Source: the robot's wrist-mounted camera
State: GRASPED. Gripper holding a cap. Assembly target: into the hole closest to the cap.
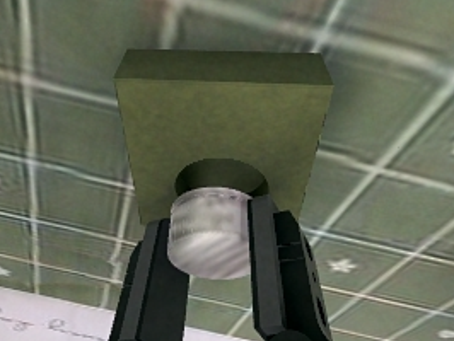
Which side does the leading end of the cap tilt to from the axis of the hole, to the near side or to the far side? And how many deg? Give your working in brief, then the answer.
If it were straight, the cap would be seen about 56° from end-on
It's seen about 59° from end-on
Its back end leans 59 - 56 = 3° to the far side, so its leading end points to the near side
So: 3 degrees to the near side

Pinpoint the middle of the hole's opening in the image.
(221, 190)

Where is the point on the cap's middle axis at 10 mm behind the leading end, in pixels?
(215, 240)

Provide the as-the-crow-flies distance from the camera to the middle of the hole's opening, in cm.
13.5 cm

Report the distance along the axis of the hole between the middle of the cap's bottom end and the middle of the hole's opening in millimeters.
9.8 mm

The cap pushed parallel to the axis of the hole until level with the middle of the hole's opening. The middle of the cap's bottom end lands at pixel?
(216, 189)
